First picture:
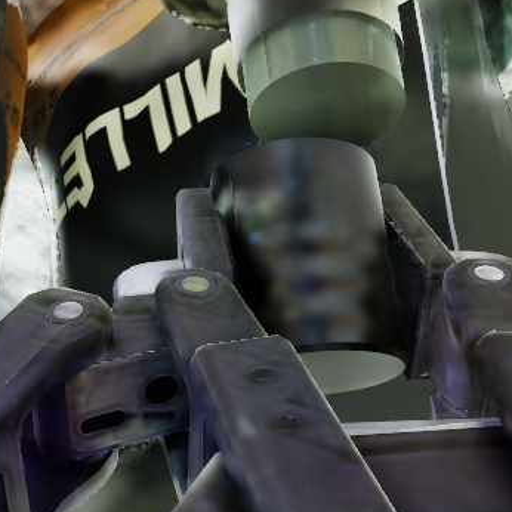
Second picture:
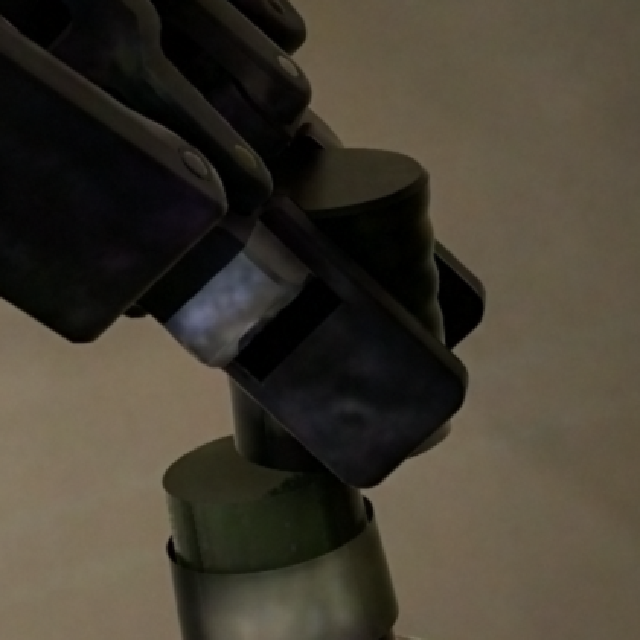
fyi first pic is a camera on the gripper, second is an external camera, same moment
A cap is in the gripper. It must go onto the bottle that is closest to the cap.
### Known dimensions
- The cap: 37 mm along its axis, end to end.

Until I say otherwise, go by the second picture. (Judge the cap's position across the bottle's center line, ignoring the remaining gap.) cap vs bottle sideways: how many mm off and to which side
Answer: 13.1 mm, right

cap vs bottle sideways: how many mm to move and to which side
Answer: 13.1 mm, left

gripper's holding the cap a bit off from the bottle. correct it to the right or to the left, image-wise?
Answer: to the left

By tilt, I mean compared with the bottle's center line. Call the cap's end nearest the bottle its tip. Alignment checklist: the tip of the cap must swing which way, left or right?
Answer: right

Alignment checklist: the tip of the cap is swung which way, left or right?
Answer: left

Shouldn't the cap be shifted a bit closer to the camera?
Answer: No
